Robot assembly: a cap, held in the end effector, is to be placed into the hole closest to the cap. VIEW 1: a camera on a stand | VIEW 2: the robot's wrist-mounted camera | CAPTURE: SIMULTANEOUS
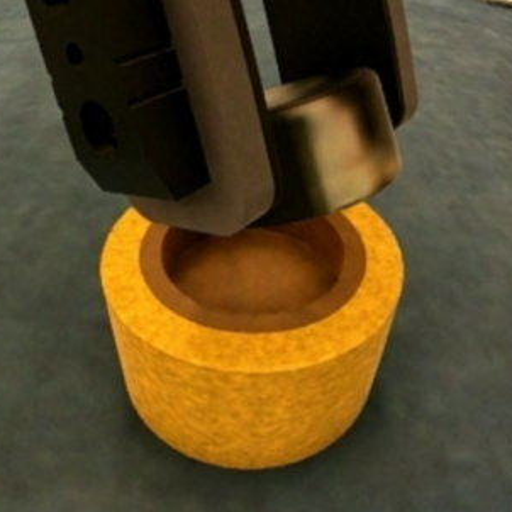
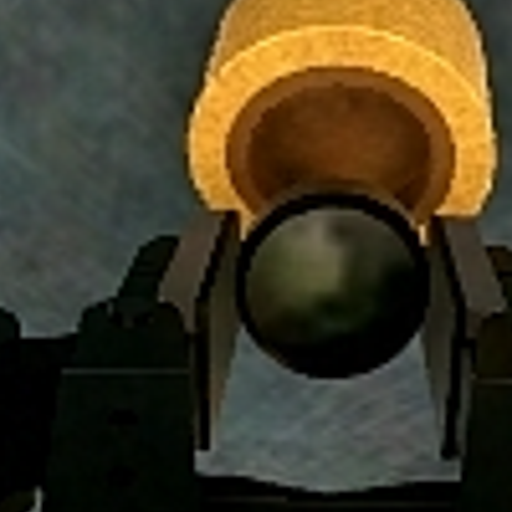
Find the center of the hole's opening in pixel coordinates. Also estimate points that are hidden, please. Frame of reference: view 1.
(252, 246)

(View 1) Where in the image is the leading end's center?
(301, 190)

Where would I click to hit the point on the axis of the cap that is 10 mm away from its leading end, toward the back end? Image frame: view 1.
(280, 125)

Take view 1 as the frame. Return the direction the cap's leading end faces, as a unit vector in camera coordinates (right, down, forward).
[0.35, 0.89, 0.30]

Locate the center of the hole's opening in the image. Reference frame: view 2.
(340, 163)

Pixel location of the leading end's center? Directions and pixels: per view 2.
(332, 264)

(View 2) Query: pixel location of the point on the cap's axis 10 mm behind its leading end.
(331, 281)

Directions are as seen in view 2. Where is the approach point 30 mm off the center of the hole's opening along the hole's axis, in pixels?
(329, 283)

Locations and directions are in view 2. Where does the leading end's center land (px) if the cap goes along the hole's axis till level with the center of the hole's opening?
(338, 205)

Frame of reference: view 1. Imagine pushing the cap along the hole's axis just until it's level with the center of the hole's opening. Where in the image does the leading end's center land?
(294, 270)

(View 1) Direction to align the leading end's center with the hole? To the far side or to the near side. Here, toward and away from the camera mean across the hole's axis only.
far side

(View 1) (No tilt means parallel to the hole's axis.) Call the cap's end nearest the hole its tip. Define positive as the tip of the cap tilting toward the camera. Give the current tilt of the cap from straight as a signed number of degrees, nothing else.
17.6

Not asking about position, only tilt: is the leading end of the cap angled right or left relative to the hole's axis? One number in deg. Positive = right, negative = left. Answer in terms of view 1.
20.8
